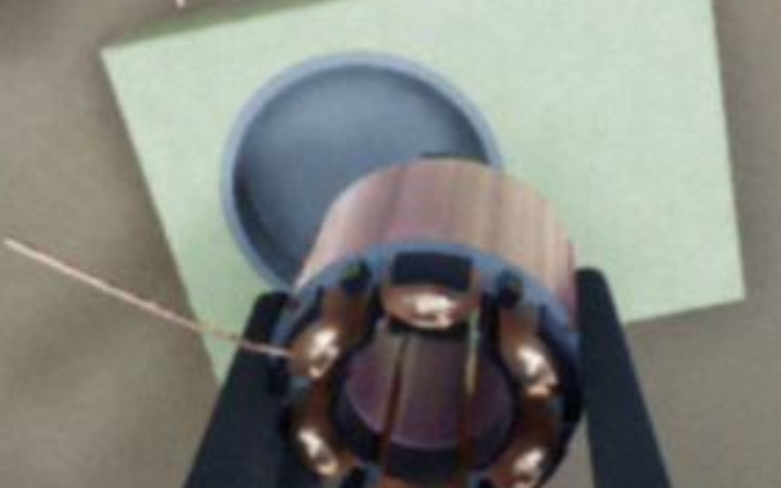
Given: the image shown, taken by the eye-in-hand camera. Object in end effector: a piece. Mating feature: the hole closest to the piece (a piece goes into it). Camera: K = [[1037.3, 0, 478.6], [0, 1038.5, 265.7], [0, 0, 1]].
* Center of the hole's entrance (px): (363,193)
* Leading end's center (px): (446,267)
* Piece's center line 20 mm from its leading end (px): (434,344)
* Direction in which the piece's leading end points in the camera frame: [0.05, -0.48, 0.88]
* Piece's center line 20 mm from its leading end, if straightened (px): (446,333)
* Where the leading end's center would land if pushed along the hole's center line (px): (446,228)
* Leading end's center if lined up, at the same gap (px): (355,229)

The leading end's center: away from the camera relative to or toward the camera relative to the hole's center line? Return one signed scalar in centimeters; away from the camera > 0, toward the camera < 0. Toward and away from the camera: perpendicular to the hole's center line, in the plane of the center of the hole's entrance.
+0.4

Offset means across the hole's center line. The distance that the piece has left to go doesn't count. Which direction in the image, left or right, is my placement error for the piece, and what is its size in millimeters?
Right, 13 mm

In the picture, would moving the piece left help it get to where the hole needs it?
Yes

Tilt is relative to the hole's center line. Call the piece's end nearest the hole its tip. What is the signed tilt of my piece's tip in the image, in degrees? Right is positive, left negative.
4°

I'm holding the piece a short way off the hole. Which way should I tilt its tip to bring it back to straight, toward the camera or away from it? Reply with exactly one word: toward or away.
away

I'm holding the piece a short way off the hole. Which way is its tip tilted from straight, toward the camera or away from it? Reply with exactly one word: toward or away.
toward
